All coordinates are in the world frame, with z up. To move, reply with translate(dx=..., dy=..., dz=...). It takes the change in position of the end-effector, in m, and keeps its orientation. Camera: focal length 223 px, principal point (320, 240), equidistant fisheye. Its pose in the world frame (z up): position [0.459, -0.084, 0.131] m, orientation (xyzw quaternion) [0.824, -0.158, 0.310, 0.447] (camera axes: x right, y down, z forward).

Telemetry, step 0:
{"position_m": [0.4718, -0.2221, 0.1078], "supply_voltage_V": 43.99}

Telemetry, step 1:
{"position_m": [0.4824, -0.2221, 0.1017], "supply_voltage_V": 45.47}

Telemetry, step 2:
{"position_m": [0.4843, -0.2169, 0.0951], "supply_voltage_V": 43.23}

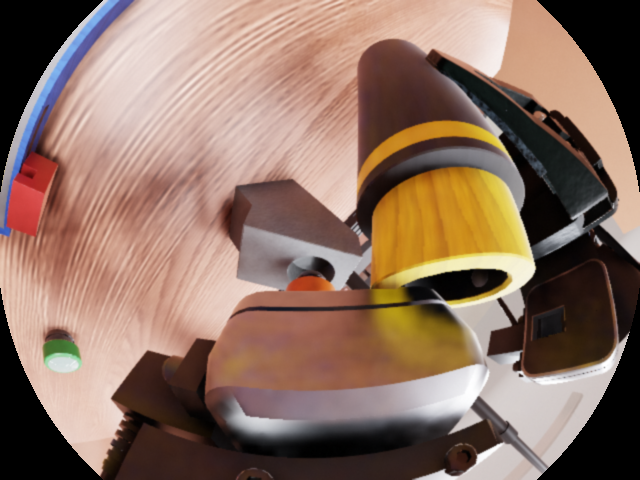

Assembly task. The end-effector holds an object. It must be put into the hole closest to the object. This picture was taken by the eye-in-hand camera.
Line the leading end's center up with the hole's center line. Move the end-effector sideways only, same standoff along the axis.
translate(dx=-0.0001, dy=0.0001, dz=-0.0001)
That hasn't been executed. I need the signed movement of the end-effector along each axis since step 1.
[0.0019, 0.0052, -0.0066]
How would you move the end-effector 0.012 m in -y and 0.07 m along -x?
translate(dx=-0.0700, dy=-0.0120, dz=0.0000)
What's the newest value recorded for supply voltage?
43.23 V
